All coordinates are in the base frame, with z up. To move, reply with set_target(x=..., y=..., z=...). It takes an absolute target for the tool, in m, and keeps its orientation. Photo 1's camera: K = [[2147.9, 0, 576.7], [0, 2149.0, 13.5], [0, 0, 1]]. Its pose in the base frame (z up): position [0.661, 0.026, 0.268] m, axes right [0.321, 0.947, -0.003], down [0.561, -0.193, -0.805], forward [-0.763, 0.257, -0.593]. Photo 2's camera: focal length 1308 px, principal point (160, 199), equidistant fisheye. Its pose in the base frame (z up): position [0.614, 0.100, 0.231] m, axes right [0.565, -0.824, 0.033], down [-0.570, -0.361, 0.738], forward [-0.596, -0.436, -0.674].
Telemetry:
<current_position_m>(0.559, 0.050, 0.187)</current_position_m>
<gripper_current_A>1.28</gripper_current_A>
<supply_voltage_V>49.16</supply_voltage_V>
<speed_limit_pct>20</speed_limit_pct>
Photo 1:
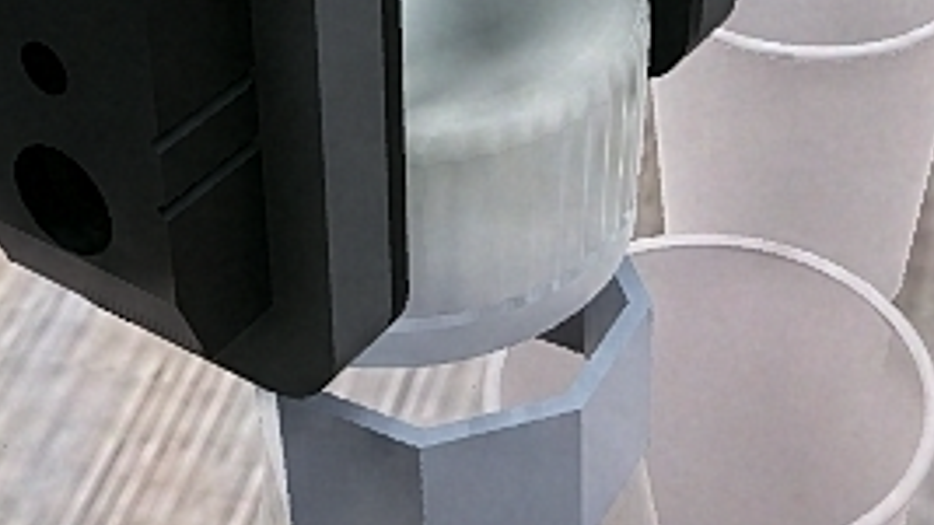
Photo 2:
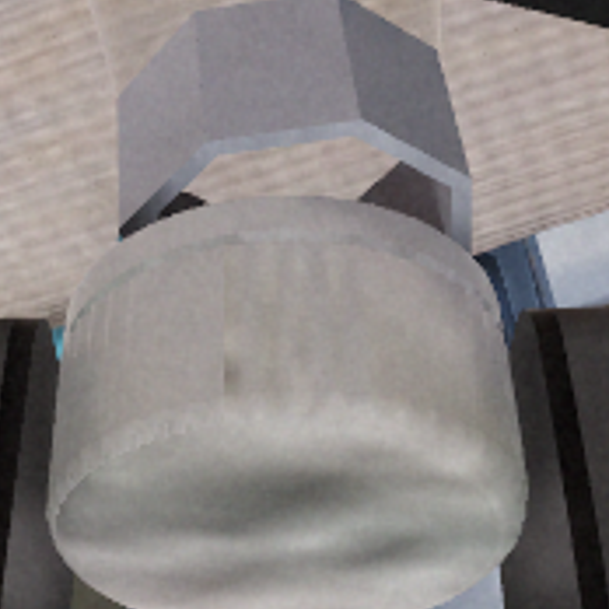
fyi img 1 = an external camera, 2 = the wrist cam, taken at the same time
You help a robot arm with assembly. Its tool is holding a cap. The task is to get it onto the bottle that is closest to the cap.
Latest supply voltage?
49.16 V

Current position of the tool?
(0.559, 0.050, 0.187)

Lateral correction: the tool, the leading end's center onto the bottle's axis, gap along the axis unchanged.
set_target(x=0.564, y=0.052, z=0.187)

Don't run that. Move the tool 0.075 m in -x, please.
set_target(x=0.484, y=0.050, z=0.187)
